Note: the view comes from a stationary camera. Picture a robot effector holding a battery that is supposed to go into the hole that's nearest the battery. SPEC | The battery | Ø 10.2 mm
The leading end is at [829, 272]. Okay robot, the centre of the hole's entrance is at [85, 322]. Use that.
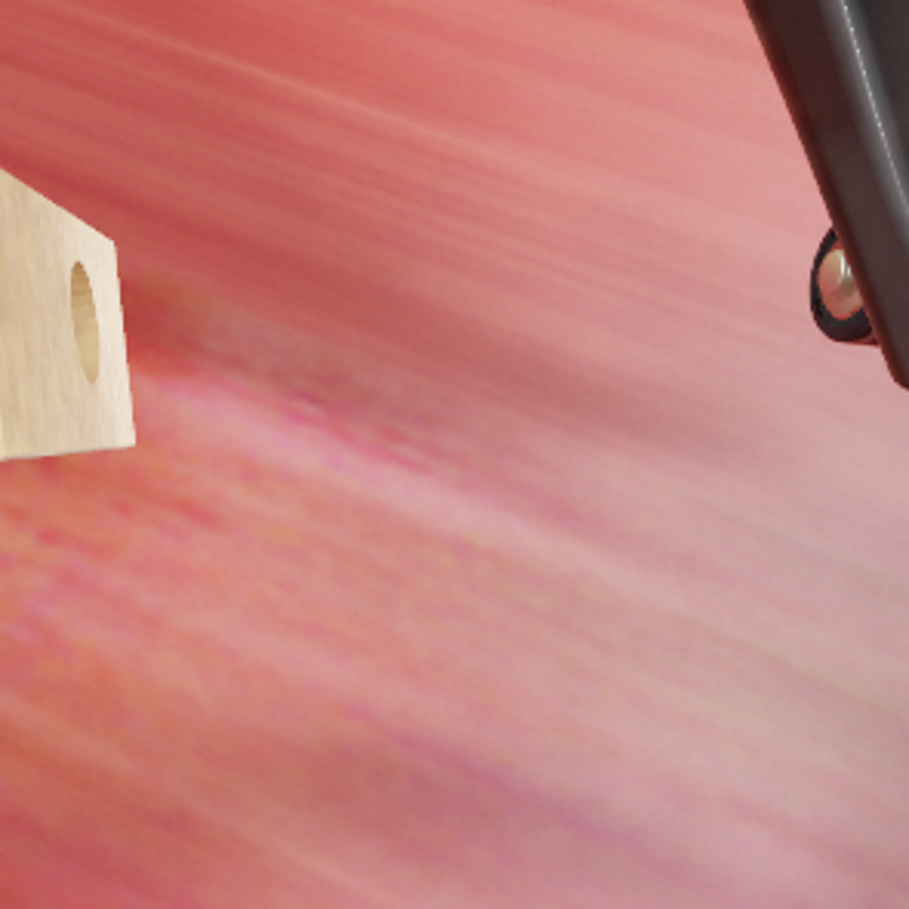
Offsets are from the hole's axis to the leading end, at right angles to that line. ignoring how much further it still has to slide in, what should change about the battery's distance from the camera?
make it farther

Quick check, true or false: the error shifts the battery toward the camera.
True

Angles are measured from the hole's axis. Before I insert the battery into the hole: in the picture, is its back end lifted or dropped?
Dropped

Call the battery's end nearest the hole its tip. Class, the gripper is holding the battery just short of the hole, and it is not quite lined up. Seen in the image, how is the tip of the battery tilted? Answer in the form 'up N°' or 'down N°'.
up 13°

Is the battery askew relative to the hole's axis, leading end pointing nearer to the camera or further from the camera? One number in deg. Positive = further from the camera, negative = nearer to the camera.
-15
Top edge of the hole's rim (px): [78, 259]
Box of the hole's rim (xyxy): [70, 260, 99, 384]
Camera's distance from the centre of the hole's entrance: 12.5 cm
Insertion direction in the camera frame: [-0.97, 0.11, 0.20]
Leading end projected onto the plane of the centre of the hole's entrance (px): [73, 362]
